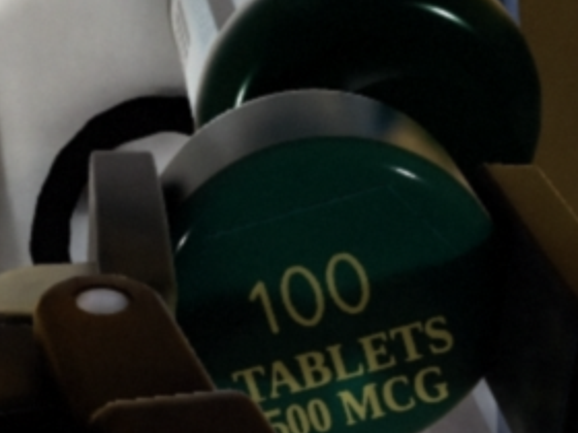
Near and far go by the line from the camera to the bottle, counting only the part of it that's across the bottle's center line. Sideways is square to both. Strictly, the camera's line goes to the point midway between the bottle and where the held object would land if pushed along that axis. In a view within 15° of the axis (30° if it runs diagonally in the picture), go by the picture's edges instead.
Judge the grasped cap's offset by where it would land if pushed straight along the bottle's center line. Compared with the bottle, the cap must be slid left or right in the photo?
Right

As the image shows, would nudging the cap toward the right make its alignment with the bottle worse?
No

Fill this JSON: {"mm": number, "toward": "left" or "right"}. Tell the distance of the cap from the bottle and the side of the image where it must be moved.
{"mm": 14, "toward": "right"}
